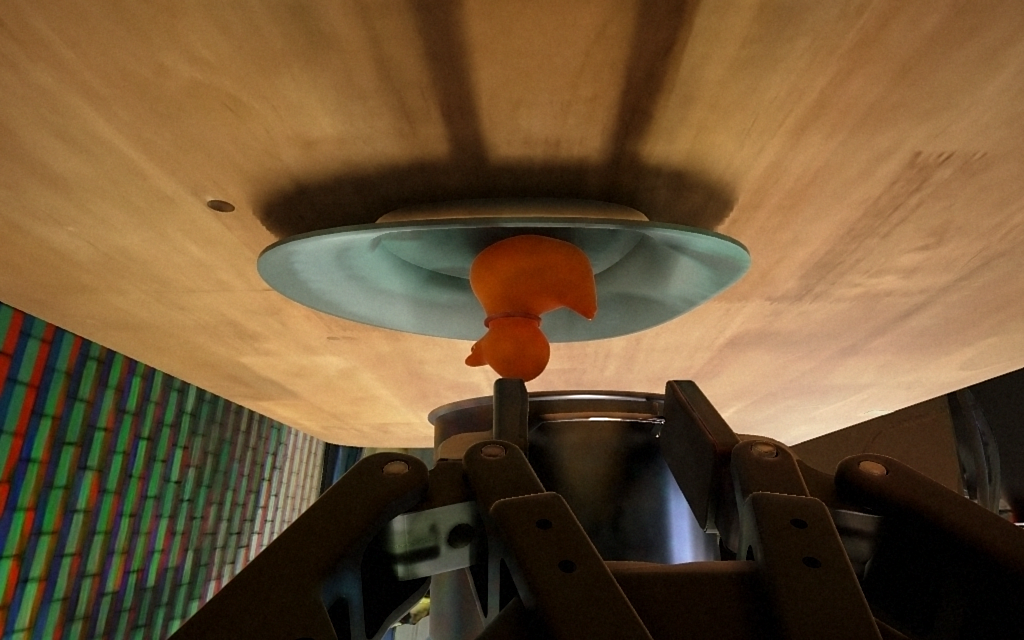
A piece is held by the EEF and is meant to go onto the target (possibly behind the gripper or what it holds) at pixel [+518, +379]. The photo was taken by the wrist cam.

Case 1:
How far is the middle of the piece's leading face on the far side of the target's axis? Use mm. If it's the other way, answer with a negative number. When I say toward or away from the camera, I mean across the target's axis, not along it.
-8.9
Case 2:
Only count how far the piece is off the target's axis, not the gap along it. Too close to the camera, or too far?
Too close.
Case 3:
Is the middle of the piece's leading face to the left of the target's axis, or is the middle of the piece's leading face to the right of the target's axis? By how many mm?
17.3 mm right
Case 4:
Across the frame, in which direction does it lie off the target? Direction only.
right
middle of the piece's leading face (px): (568, 416)
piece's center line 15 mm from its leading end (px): (569, 460)
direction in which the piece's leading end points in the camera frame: [-0.01, -0.95, 0.30]
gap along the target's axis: 15.2 mm
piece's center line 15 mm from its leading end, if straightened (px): (569, 460)
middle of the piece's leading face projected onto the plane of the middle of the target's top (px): (567, 373)
